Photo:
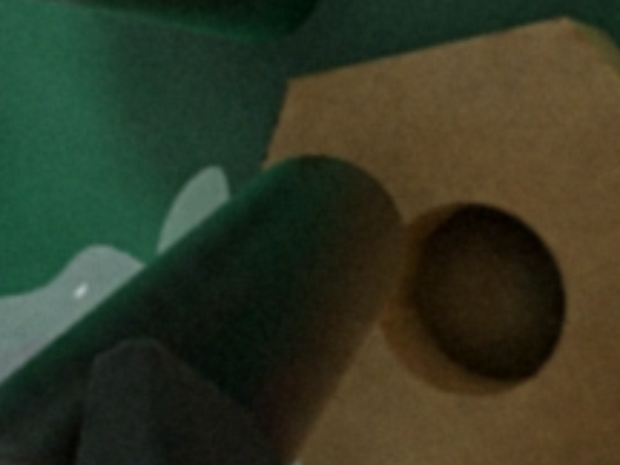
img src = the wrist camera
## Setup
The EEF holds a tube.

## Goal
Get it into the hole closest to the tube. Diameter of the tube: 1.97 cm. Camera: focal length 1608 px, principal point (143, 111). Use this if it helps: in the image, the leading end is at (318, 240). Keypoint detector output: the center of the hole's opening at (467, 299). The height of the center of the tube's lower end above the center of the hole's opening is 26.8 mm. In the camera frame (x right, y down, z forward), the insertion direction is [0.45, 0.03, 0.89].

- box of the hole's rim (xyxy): [374, 202, 565, 397]
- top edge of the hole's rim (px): (447, 203)
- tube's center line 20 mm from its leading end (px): (281, 284)
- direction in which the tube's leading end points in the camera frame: [0.29, -0.14, 0.95]
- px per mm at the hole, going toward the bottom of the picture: 8.2
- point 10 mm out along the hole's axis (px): (444, 305)
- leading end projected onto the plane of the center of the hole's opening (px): (394, 231)

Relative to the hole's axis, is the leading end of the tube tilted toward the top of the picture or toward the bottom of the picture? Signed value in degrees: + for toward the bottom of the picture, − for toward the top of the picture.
-12

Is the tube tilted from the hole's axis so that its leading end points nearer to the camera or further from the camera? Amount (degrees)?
8 degrees further

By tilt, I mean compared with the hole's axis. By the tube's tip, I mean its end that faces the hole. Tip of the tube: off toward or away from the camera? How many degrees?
Away, 8°

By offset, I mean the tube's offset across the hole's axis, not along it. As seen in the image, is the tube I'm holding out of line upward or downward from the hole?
upward

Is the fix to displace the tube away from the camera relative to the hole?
No

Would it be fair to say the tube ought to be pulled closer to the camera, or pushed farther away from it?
pulled
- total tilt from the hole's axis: 14 degrees
